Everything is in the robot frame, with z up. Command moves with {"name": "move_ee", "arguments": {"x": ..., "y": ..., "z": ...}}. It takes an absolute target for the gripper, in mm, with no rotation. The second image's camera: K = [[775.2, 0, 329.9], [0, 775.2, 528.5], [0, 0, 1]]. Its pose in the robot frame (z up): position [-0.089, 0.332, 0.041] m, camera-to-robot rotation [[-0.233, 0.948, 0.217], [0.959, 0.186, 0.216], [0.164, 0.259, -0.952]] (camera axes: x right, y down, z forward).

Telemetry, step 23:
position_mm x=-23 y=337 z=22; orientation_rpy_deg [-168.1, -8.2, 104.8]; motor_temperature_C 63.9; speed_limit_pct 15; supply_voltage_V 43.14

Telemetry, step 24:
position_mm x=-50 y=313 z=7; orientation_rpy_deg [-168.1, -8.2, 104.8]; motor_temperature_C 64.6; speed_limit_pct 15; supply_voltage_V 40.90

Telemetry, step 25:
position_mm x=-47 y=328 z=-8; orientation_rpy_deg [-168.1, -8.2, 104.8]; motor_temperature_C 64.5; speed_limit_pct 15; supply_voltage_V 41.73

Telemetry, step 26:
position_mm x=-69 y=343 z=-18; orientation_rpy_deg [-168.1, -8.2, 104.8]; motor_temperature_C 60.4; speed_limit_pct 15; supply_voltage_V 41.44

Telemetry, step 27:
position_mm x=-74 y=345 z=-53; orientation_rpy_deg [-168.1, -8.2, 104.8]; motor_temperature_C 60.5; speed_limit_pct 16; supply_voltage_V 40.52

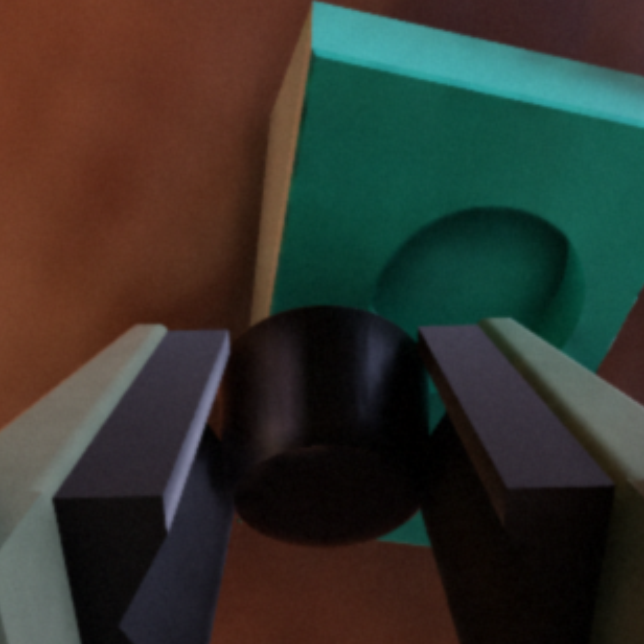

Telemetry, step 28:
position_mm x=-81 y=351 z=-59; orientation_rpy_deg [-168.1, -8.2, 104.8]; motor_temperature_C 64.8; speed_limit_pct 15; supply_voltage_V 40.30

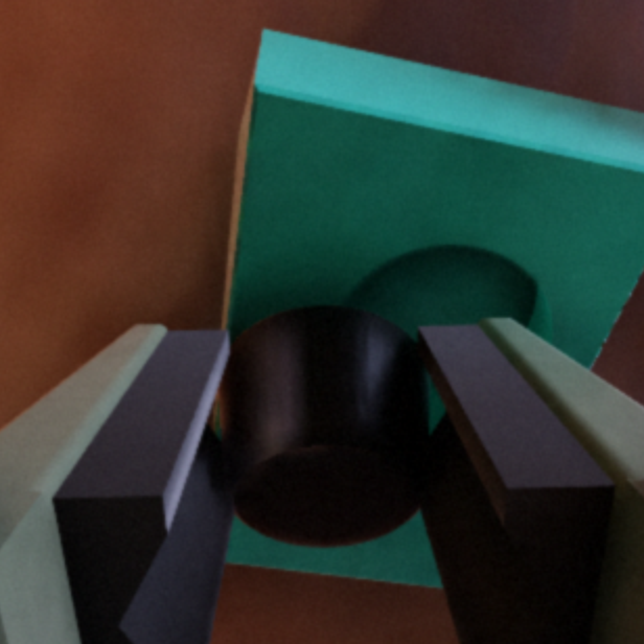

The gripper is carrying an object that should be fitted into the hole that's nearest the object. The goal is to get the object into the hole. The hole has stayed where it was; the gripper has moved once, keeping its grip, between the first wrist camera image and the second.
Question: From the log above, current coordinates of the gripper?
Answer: x=-81 y=351 z=-59
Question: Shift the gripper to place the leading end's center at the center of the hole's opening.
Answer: {"name": "move_ee", "arguments": {"x": -89, "y": 367, "z": -62}}
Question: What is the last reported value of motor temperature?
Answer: 64.8 C
